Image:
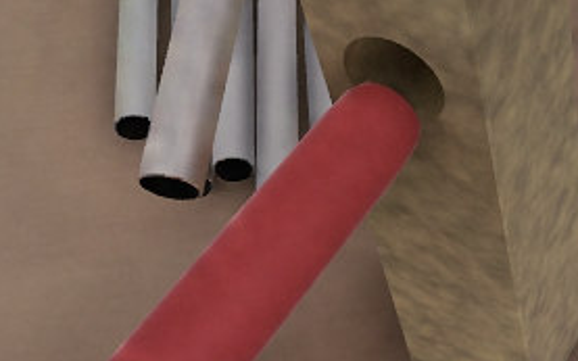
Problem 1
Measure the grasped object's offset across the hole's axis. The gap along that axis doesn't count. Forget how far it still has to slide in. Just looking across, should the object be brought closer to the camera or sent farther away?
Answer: closer

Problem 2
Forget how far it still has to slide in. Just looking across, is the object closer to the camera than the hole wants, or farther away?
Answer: farther away

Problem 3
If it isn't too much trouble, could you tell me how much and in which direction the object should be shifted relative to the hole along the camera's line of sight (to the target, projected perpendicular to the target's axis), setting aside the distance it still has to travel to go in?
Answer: 5 mm toward the camera

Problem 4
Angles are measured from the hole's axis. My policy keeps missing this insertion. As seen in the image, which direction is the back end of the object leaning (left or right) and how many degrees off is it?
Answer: Left, 4 degrees
